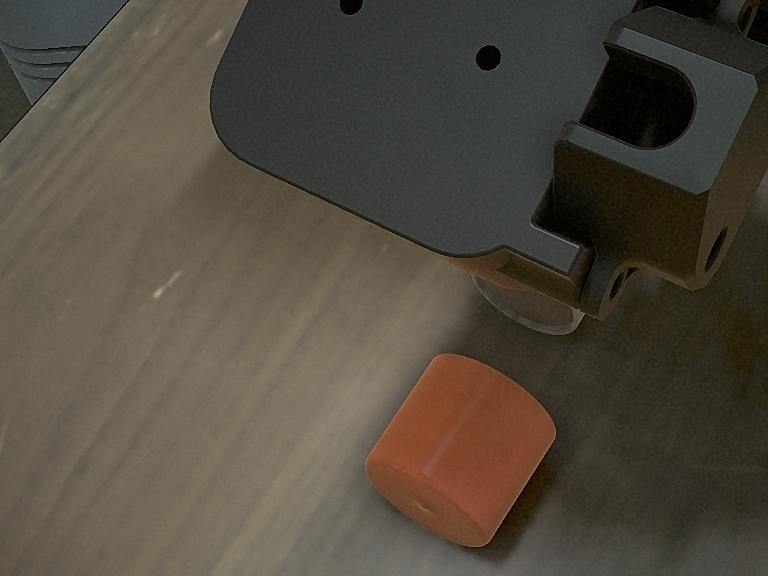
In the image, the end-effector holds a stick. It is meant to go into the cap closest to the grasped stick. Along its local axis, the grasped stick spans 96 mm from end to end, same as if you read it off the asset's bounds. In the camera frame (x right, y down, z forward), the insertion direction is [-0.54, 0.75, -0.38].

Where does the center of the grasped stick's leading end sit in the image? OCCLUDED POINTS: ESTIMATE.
[522, 295]
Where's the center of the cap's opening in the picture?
[493, 399]
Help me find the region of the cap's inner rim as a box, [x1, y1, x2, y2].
[435, 356, 552, 440]
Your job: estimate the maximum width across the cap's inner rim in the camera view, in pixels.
135
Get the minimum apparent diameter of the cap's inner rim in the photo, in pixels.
49
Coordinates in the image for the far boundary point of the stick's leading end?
[509, 317]
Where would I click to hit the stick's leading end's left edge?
[470, 262]
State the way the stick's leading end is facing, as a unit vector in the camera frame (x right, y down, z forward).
[-0.53, 0.75, -0.38]
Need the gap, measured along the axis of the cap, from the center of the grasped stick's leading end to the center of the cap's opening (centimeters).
2.3
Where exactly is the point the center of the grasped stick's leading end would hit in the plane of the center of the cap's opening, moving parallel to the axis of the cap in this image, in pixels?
[462, 385]
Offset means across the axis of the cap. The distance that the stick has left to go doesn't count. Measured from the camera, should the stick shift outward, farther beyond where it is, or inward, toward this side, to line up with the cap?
Inward
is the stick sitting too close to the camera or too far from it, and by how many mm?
too far from the camera, 3 mm
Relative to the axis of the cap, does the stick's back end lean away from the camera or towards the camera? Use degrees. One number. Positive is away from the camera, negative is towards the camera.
0.1
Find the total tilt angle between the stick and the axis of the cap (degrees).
0.6
